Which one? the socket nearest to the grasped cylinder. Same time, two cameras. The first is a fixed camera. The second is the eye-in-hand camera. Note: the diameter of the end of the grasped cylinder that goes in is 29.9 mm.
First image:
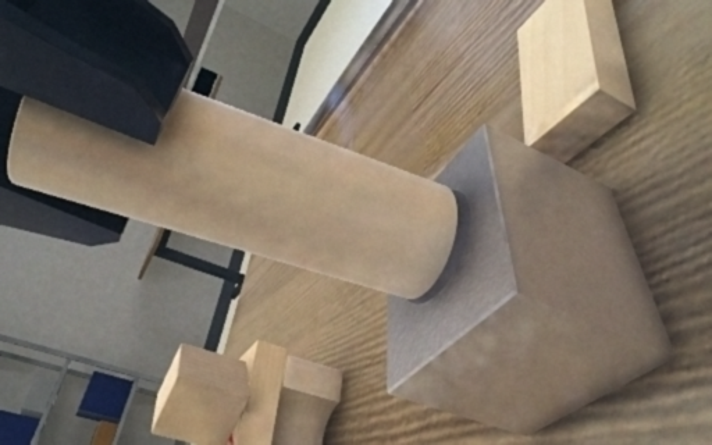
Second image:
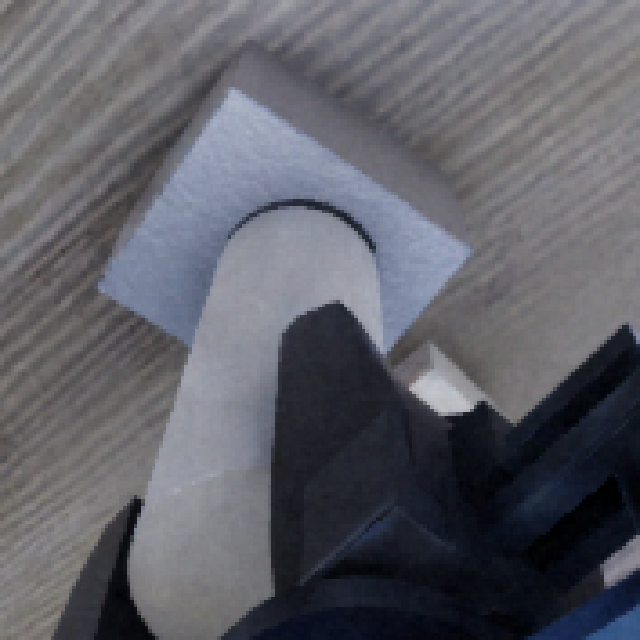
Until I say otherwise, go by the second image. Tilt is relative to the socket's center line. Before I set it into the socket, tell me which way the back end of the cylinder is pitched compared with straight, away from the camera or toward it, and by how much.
Toward the camera by 3.5°

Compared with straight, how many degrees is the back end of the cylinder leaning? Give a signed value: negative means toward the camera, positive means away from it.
-3.5°

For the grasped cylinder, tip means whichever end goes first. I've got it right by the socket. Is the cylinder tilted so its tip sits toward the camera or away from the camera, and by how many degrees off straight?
Tip away from the camera, 3.5°
